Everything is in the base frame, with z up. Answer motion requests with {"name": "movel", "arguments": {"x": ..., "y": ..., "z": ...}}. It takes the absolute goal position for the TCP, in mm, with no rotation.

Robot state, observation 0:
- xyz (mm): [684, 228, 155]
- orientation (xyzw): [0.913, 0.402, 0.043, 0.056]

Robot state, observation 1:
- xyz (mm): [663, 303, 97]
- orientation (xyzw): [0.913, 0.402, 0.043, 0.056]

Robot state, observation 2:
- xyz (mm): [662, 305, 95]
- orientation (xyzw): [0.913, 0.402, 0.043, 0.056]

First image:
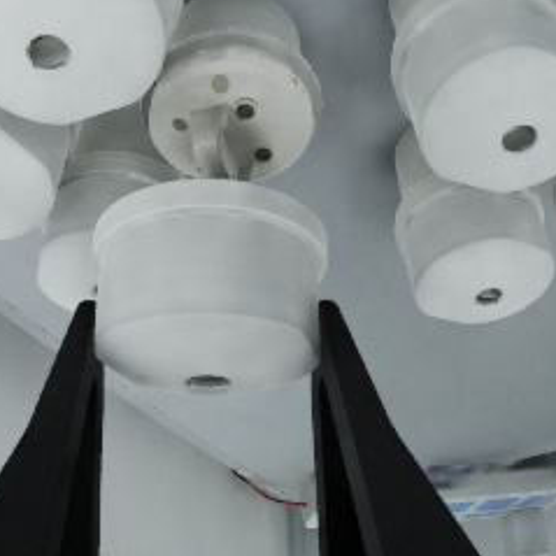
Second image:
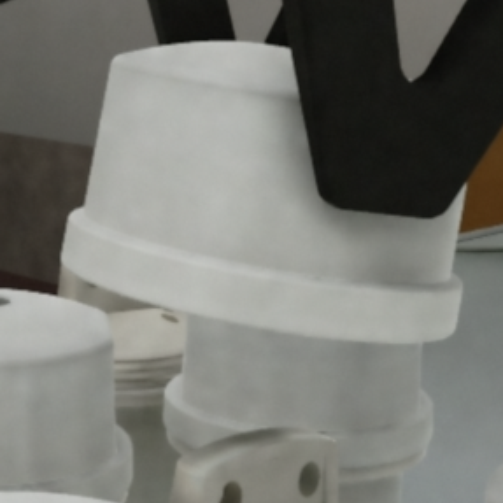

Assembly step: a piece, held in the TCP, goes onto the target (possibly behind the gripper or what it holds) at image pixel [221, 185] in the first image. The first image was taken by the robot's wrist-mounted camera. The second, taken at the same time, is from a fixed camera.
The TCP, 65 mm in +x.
{"name": "movel", "arguments": {"x": 727, "y": 305, "z": 95}}
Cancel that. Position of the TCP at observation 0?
[684, 228, 155]
